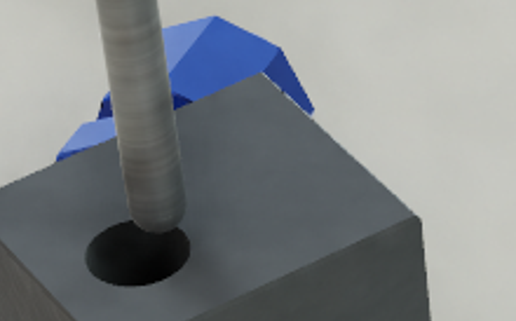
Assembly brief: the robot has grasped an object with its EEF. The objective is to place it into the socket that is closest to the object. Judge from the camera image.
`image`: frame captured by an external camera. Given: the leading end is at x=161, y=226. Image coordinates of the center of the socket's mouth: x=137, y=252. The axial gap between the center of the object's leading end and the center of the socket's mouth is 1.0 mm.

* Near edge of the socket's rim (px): x=142, y=286
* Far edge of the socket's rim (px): x=132, y=219
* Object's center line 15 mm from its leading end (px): x=142, y=108
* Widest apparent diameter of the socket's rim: 107 px
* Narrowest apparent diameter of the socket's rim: 66 px
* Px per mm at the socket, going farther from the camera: 6.2
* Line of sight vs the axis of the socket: 51°
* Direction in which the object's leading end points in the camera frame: [0.12, 0.75, 0.65]
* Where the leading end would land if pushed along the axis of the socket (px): x=162, y=234
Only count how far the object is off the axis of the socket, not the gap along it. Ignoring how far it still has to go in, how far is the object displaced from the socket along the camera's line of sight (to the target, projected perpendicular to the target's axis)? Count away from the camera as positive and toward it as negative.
+2.4 mm
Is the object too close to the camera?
No.
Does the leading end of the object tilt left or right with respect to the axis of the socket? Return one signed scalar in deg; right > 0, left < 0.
0
